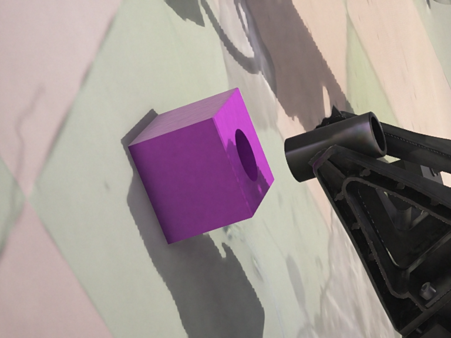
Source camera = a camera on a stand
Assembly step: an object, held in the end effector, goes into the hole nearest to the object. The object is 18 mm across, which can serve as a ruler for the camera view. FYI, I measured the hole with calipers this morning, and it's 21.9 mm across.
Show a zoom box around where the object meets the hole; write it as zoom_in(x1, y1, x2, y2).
zoom_in(220, 80, 430, 290)
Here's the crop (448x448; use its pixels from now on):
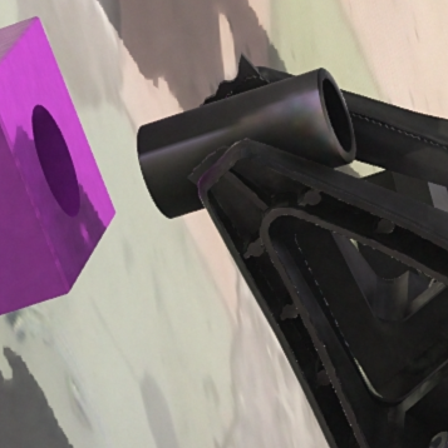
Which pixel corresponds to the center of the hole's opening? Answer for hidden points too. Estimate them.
(56, 160)
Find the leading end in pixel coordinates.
(155, 172)
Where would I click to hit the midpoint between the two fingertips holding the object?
(226, 125)
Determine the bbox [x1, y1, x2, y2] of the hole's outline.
[31, 104, 79, 217]
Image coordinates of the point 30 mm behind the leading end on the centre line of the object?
(308, 124)
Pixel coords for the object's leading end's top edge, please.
(140, 125)
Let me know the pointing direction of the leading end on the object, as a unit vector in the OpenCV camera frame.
[-0.90, 0.29, 0.33]
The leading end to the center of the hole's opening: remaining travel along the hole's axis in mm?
17.7 mm
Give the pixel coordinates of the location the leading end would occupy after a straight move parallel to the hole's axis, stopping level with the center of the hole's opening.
(67, 201)
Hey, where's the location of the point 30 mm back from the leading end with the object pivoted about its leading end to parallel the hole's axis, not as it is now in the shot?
(309, 121)
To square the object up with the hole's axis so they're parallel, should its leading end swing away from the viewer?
No
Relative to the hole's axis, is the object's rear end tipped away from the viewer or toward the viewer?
Toward
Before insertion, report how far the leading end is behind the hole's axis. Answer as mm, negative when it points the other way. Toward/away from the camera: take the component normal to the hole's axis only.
-1.7
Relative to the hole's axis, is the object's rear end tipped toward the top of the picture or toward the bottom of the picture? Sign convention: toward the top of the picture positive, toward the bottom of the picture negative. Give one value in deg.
-1
